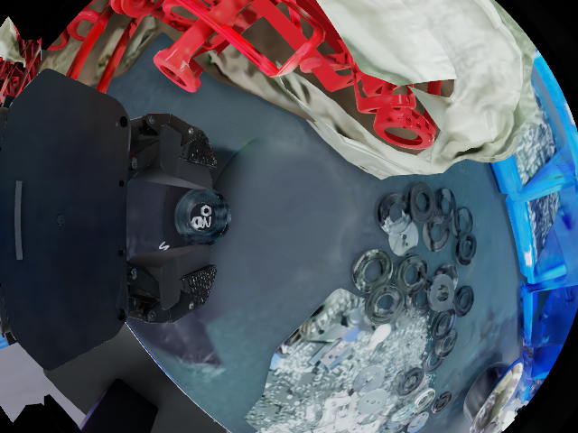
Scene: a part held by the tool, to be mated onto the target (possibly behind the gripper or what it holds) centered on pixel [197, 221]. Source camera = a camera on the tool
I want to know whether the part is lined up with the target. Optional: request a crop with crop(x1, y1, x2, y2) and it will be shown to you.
crop(160, 160, 260, 260)
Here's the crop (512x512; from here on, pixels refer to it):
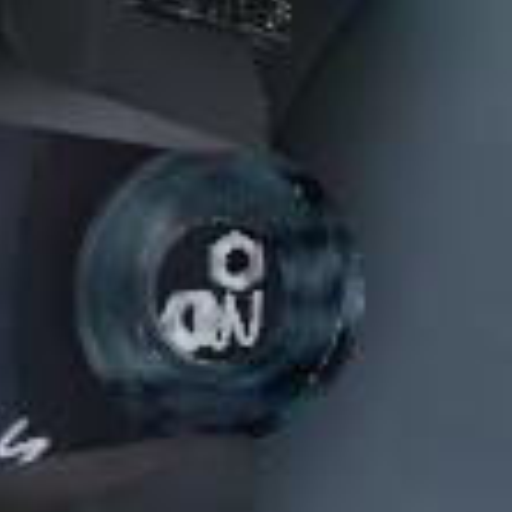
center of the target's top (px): (190, 317)
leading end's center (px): (221, 292)
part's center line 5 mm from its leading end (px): (214, 292)
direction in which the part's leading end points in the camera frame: [-0.13, 0.02, 0.99]
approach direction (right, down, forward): [-0.21, 0.02, 0.98]

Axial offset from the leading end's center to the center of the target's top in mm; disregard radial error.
Unclear from nearly end-on: roughly 0 to 9 mm. A look from the side would settle it.
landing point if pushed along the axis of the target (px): (224, 293)
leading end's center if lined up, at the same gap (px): (186, 316)

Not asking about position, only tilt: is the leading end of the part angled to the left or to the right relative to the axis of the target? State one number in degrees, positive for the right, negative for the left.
+4

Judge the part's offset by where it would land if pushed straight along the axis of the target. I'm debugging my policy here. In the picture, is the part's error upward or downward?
Upward

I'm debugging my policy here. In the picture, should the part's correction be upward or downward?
Downward
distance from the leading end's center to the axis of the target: 7.0 mm
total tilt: 4 degrees
